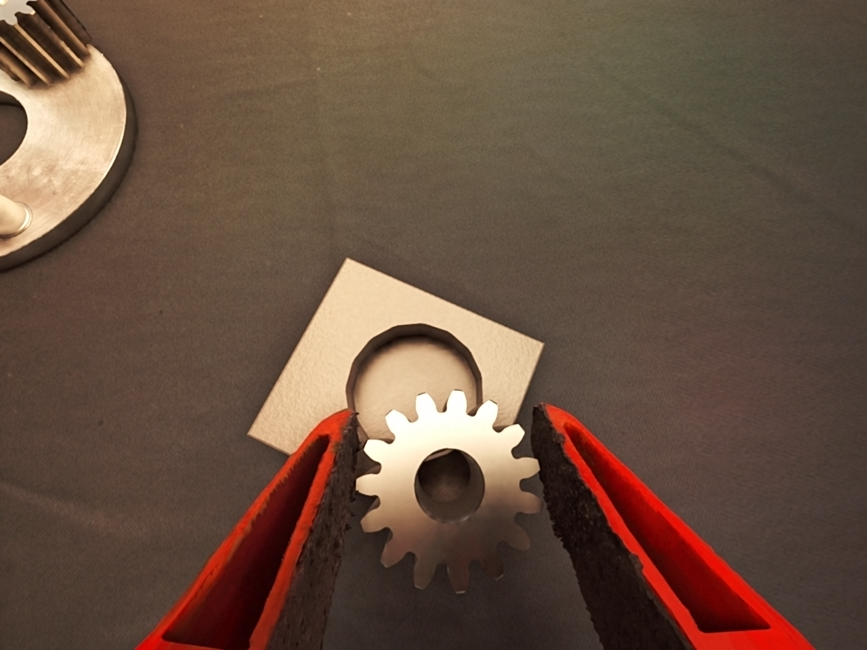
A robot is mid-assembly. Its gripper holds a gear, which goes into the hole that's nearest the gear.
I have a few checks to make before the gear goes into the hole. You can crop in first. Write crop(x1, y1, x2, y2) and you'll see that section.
crop(250, 150, 750, 650)
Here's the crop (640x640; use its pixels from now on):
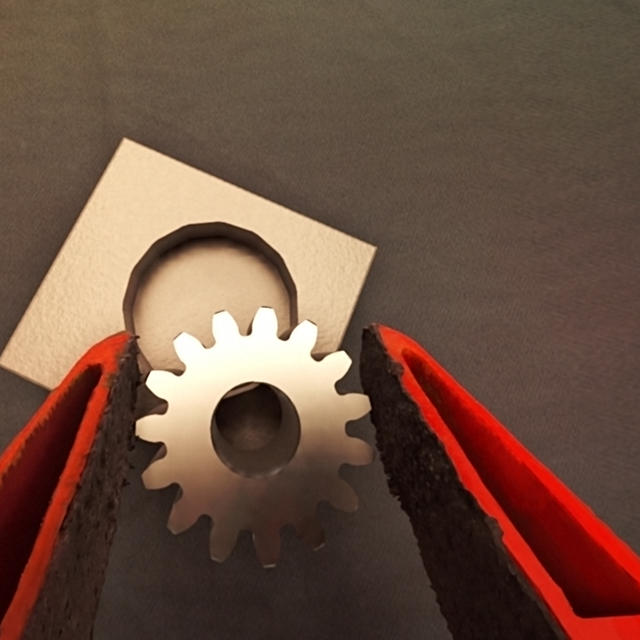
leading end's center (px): [248, 413]
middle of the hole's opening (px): [211, 306]
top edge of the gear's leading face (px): [247, 316]
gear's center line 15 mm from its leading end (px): [252, 421]
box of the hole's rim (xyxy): [122, 222, 297, 399]
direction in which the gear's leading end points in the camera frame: [-0.02, 0.27, 0.96]
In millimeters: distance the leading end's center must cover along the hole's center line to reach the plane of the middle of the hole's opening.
Unclear from nearly end-on: probably 0 to 9 mm. A look from the side would help.
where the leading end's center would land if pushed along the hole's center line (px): [246, 410]
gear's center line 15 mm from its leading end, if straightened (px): [252, 421]
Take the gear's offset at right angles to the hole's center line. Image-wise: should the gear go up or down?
Up
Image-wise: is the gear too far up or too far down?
Too far down
